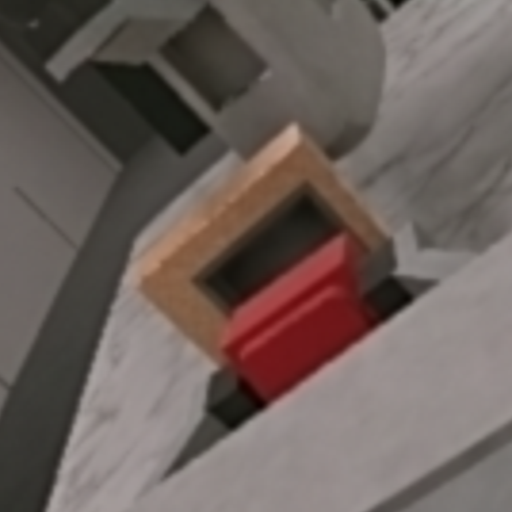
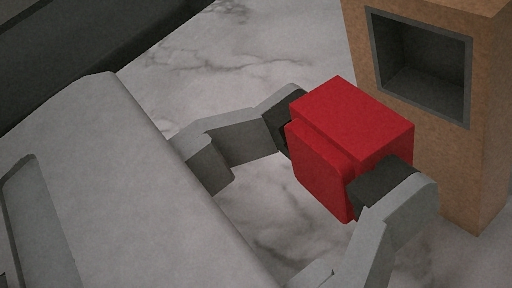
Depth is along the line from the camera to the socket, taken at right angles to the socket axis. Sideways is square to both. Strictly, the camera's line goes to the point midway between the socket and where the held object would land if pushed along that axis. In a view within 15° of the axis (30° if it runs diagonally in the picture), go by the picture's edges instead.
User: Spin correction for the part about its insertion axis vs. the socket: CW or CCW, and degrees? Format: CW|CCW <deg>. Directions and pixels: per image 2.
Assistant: CCW 2
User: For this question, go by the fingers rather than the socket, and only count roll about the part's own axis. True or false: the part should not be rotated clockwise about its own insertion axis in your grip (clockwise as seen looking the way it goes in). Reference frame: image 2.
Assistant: True
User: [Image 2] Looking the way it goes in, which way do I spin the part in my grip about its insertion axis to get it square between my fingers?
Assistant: Counterclockwise
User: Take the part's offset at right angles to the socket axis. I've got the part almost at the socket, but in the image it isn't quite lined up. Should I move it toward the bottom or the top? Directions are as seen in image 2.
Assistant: top
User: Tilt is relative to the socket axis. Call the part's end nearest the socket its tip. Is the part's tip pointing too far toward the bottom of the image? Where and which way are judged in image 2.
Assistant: Yes
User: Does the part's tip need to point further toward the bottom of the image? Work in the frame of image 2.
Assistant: No
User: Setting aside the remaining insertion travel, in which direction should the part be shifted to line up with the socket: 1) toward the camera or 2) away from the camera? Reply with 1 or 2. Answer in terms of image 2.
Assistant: 2
